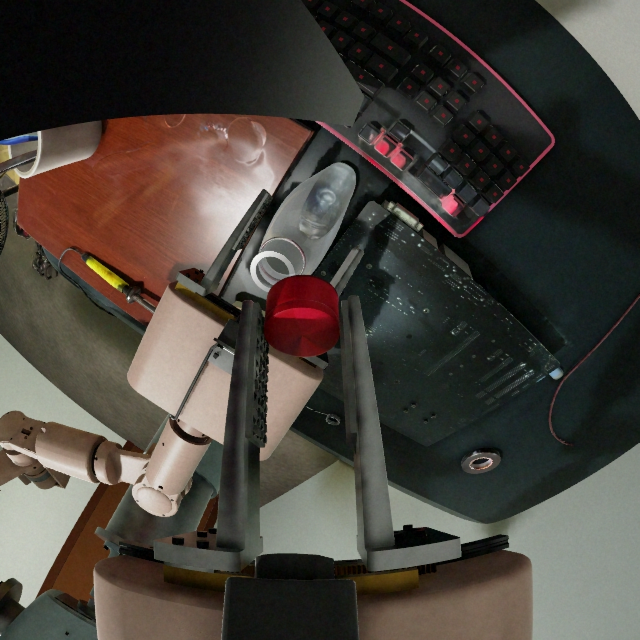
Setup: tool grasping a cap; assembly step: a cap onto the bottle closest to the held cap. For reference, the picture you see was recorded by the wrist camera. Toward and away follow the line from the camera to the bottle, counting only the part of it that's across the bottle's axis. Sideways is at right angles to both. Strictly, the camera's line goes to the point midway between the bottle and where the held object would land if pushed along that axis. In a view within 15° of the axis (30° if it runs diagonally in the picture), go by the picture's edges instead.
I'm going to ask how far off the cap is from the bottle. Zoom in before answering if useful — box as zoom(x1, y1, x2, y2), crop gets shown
zoom(190, 150, 440, 400)
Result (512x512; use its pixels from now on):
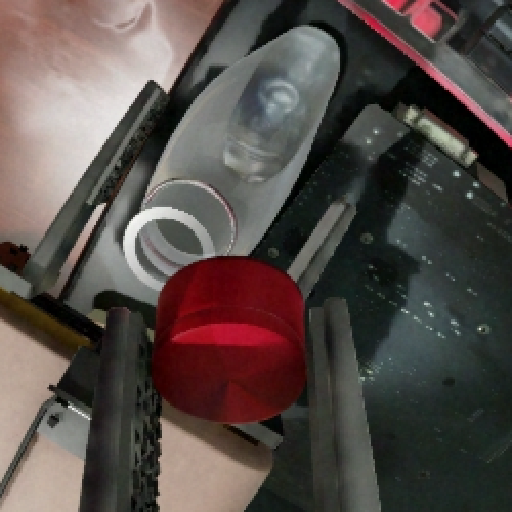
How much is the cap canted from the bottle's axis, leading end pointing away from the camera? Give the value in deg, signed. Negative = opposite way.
-7
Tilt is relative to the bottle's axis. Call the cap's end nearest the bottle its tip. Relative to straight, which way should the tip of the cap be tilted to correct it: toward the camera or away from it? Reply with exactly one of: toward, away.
away
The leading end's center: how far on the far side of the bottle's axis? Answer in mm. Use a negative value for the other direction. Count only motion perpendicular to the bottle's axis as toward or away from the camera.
-16.6
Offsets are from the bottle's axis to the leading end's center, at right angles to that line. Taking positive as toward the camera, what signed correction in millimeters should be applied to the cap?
-16.6 mm
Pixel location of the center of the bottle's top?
(168, 251)
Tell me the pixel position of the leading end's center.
(231, 312)
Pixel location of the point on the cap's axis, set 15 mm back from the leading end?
(230, 368)
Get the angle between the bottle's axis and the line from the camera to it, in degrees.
32°
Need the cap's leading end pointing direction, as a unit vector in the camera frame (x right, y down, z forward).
[-0.01, -0.74, 0.67]
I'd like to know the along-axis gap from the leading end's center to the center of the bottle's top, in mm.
34.6 mm
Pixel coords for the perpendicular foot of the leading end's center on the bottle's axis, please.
(119, 319)
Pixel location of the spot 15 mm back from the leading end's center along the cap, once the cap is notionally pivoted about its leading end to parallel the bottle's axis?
(213, 352)
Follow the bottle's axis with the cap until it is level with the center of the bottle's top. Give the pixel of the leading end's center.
(264, 242)
